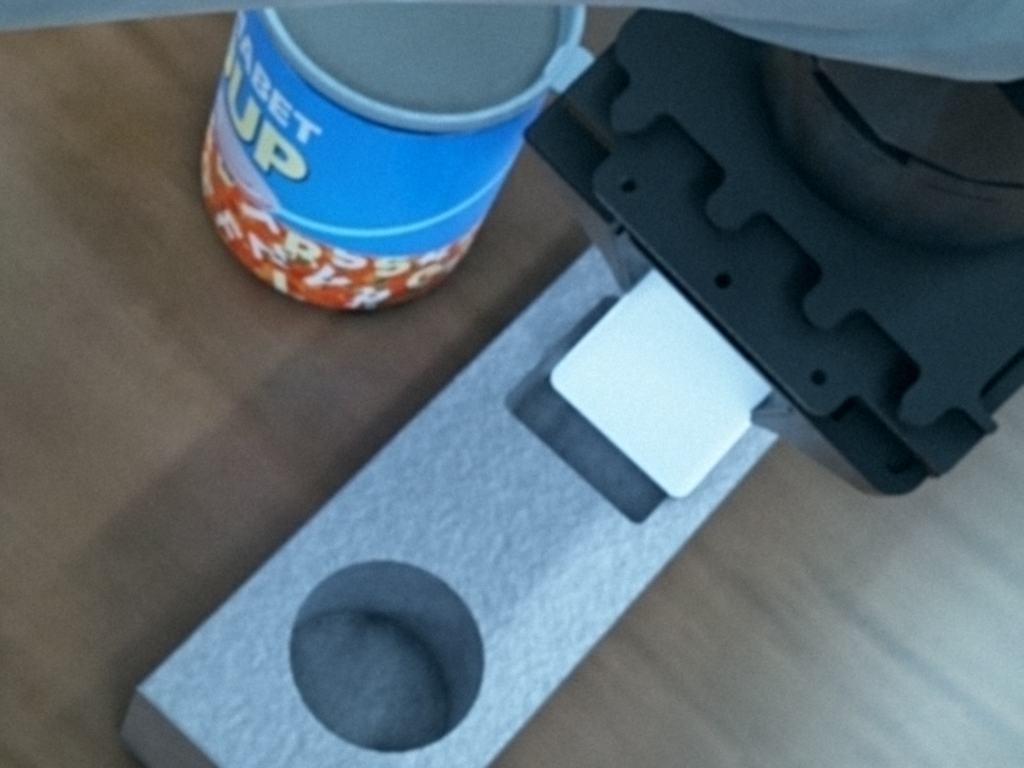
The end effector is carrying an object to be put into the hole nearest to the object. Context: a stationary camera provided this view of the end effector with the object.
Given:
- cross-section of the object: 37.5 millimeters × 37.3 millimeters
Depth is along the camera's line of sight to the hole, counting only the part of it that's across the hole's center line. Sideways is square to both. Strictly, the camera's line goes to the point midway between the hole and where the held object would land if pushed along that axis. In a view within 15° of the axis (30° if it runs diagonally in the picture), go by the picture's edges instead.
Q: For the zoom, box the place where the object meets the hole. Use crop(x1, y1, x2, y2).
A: crop(400, 230, 900, 730)
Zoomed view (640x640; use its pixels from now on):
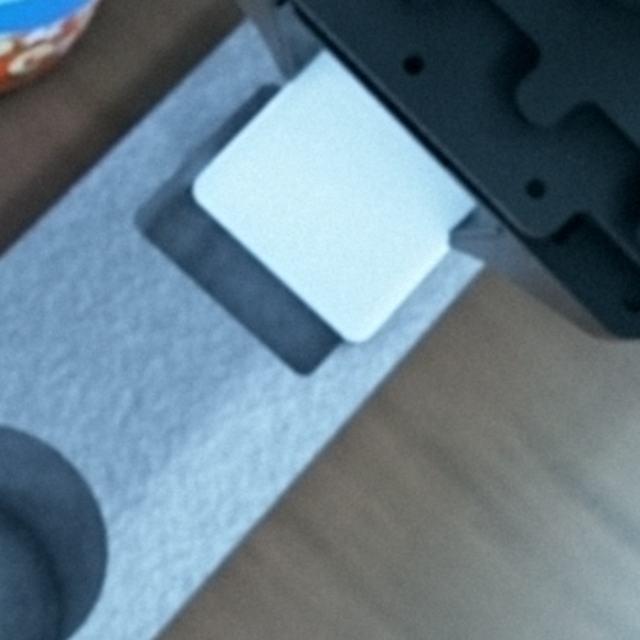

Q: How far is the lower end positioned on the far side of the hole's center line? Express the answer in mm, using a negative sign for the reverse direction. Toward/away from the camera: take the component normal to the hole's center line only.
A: 8.8

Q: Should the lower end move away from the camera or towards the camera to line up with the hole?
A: towards

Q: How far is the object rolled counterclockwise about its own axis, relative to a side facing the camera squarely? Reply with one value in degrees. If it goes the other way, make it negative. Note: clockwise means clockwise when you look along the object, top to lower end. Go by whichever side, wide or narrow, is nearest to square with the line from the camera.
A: -1

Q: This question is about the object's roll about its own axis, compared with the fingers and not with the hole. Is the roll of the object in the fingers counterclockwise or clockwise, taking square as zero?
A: counterclockwise

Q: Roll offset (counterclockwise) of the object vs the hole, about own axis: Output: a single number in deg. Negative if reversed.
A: 0

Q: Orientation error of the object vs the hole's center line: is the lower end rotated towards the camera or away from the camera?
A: away

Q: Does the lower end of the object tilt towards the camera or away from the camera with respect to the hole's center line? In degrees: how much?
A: 4° away

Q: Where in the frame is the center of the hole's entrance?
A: (287, 226)

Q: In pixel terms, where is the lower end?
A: (340, 196)

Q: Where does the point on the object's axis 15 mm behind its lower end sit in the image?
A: (368, 164)

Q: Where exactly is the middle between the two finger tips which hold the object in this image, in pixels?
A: (391, 127)

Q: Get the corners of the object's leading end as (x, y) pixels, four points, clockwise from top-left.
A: (325, 49), (490, 200), (355, 350), (185, 192)

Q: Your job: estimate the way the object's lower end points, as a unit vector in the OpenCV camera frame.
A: [-0.23, 0.34, 0.91]

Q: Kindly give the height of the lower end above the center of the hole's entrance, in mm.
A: 3.2

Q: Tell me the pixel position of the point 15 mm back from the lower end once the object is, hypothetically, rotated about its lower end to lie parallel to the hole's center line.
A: (370, 158)

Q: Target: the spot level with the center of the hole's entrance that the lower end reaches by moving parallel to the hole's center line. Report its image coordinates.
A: (333, 204)
